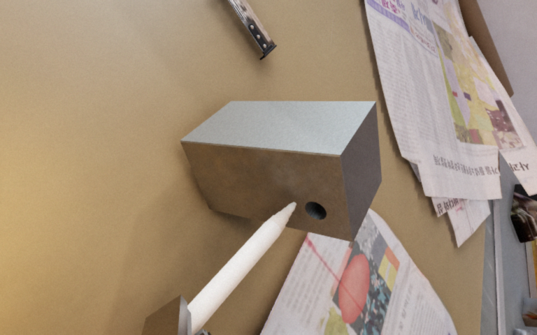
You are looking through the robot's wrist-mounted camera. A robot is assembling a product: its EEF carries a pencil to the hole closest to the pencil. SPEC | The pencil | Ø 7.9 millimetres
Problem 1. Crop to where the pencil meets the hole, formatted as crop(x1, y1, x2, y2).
crop(230, 140, 350, 260)
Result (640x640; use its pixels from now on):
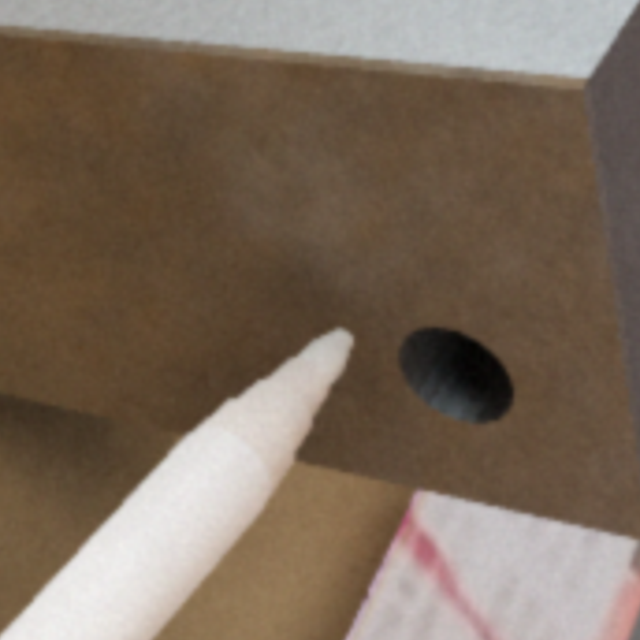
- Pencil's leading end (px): (346, 334)
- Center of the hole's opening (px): (455, 376)
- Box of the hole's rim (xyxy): [398, 327, 513, 423]
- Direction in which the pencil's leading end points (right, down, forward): [0.57, -0.52, 0.63]
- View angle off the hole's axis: 50 degrees
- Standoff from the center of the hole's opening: 2.1 mm
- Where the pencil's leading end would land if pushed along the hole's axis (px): (357, 318)
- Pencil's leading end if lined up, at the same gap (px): (444, 392)
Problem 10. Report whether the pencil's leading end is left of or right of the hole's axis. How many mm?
Left, 9.2 mm
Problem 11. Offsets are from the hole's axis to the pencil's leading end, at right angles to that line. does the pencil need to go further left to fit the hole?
no
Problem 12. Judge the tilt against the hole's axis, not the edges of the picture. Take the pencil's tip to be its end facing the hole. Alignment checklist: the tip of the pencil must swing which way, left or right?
left
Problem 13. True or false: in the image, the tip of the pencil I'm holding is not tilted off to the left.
True
